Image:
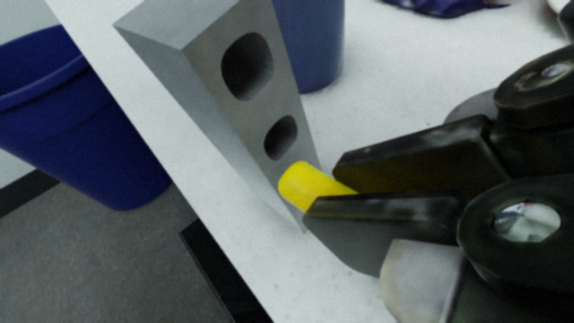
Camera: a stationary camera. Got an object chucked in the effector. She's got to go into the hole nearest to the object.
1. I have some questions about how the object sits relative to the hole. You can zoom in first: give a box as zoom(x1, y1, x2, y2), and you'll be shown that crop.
zoom(200, 50, 360, 210)
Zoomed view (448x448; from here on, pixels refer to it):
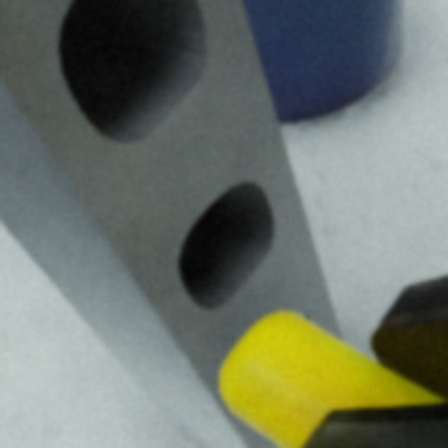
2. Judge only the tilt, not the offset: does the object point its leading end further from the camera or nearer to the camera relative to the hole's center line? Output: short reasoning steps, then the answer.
If it were straight, the object would be seen about 61° from end-on
It's seen about 71° from end-on
Its back end leans 71 - 61 = 10° further from the camera, so its leading end points nearer to the camera
Answer: Nearer
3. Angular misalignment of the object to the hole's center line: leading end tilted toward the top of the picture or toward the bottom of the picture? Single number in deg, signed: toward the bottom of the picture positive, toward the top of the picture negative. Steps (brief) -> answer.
Leading end at (245, 351)
10 mm back along its center line: (322, 400)
If it were straight, that would be at (319, 395)
The difference has a component of 4.1 px toward the bottom of the picture
At about 9.79 px/mm, that's 4.1 / 9.79 = 0.4 mm
Its back end leans asin(0.4 / 10) = 2° that way, so its leading end points toward the top of the picture
Answer: -2
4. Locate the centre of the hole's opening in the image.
(229, 248)
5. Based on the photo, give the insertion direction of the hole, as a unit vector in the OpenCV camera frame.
[-0.75, -0.42, 0.51]
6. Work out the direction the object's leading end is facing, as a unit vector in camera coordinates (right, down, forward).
[-0.79, -0.49, 0.36]
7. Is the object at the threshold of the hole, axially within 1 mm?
No
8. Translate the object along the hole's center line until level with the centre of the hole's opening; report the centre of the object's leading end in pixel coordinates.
(192, 319)
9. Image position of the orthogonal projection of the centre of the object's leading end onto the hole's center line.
(284, 276)
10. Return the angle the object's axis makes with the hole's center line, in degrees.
10°
